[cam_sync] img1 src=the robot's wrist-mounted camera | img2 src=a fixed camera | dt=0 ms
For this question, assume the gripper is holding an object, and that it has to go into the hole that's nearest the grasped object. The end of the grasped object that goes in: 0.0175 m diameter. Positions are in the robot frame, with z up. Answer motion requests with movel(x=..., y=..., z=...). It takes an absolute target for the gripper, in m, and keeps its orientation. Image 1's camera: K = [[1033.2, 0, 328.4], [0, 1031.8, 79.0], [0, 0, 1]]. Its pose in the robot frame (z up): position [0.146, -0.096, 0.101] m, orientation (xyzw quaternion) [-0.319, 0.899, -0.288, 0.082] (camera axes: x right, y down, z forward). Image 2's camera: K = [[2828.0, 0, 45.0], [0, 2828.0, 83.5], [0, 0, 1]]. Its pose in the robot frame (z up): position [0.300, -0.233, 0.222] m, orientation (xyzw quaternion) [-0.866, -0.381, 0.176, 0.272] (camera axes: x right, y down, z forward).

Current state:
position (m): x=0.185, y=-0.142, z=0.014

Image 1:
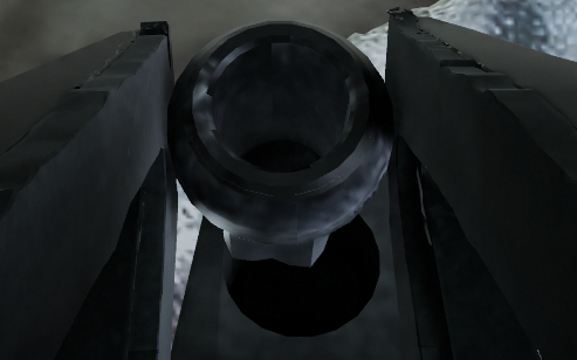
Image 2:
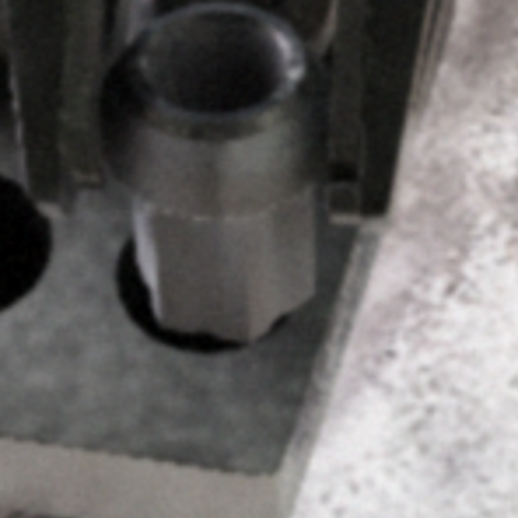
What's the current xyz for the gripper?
x=0.185, y=-0.142, z=0.014
